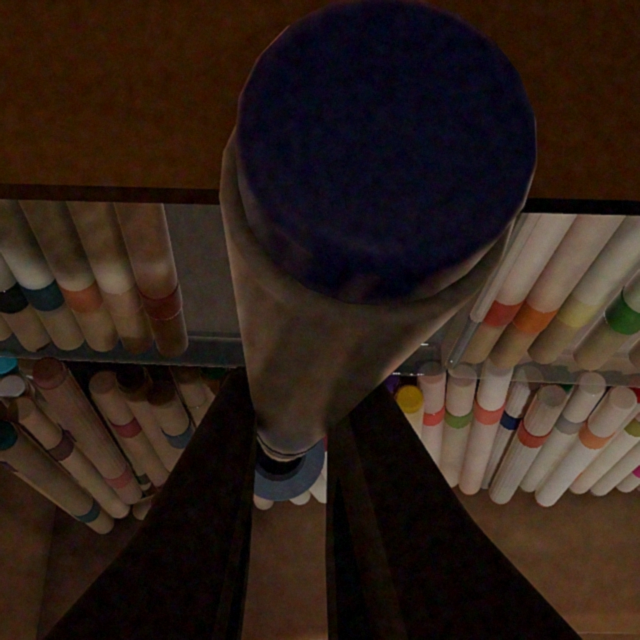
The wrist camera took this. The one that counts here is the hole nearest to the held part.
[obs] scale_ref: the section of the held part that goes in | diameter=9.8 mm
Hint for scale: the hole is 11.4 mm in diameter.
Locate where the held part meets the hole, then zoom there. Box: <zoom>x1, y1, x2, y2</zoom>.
<zoom>210, 340, 380, 510</zoom>
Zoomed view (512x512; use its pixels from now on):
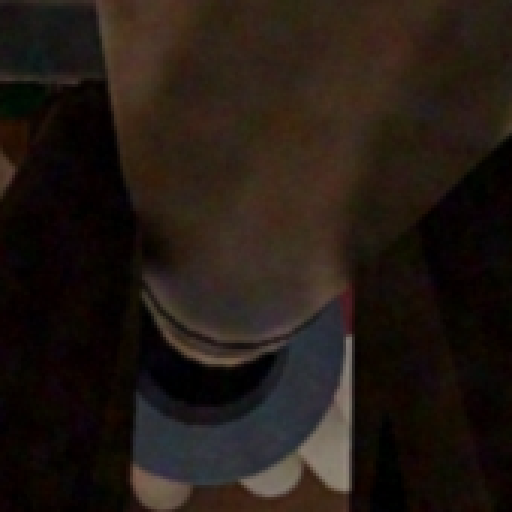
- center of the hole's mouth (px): (205, 340)
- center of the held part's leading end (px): (222, 292)
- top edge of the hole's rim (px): (206, 254)
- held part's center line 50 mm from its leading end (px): (251, 210)
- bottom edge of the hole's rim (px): (205, 426)
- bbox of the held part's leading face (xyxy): [149, 218, 295, 366]
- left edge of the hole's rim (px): (121, 340)
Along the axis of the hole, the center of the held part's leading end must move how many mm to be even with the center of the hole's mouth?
Can't tell exactly when looking along the axis: roughly 0 to 14 mm. A look from the side would settle it.
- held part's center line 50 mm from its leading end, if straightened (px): (221, 301)
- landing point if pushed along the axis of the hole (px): (223, 291)
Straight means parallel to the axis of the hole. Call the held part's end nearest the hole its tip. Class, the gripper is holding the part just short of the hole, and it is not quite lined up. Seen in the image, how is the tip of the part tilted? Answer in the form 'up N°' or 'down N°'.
down 5°
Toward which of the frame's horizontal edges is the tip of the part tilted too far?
Toward the bottom edge
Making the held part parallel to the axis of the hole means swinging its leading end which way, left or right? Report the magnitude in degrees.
right, 1°
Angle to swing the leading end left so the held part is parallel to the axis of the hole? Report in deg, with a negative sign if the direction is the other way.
-1
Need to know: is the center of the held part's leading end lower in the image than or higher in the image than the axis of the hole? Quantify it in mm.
higher, 3 mm
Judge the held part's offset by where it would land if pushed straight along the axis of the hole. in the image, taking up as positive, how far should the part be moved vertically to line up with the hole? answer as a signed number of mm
-3 mm
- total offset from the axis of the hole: 3 mm
